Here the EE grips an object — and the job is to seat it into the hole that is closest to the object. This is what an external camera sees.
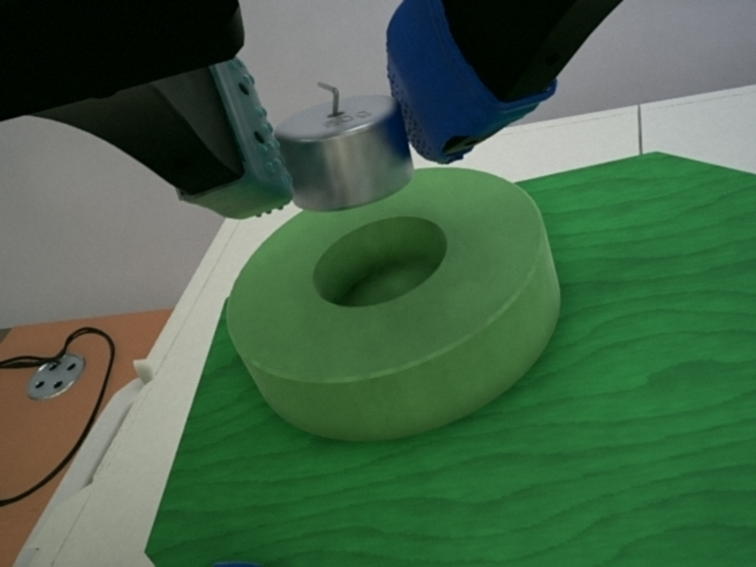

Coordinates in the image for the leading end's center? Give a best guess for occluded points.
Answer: (353, 187)
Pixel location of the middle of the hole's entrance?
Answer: (378, 259)
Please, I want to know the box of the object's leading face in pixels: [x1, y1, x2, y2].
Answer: [292, 163, 415, 213]
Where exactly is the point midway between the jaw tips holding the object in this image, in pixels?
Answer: (341, 155)
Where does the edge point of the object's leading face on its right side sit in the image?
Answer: (414, 171)
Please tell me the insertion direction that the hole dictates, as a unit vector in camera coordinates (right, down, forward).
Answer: [0.31, 0.75, 0.58]
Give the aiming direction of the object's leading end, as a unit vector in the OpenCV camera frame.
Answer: [0.22, 0.87, 0.43]
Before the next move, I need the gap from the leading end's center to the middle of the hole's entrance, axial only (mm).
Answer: 17
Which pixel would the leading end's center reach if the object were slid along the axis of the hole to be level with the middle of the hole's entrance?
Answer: (380, 254)
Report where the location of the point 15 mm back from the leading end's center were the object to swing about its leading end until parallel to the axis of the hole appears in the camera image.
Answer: (327, 121)
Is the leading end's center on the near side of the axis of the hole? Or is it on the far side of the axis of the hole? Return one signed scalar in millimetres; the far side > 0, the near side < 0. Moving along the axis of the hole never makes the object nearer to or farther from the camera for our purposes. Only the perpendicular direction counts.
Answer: +1
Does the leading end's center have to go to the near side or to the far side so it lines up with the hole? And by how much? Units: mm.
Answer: 1 mm to the near side
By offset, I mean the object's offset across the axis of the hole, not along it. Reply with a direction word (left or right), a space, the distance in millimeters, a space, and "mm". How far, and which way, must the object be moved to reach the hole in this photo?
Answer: left 1 mm
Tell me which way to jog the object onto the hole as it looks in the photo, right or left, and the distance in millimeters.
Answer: Left, 1 millimeter
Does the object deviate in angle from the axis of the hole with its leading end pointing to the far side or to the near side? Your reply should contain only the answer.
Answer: near side
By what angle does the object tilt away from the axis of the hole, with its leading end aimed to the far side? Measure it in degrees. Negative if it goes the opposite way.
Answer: -10
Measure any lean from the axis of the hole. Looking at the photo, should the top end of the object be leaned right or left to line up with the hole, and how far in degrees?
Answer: Left, 7°
